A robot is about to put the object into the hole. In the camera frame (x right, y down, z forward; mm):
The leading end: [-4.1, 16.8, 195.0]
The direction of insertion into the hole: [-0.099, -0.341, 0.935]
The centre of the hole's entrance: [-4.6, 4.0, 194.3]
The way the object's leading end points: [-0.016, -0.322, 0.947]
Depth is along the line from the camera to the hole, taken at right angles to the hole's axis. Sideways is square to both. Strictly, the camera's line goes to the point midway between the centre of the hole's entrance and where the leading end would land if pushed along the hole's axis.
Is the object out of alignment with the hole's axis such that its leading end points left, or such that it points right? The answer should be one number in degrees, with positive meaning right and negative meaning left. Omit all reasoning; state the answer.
4
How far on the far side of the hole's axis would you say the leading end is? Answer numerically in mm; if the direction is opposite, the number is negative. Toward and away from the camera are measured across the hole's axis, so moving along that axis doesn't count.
12.1
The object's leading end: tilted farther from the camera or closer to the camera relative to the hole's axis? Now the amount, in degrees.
farther, 2°
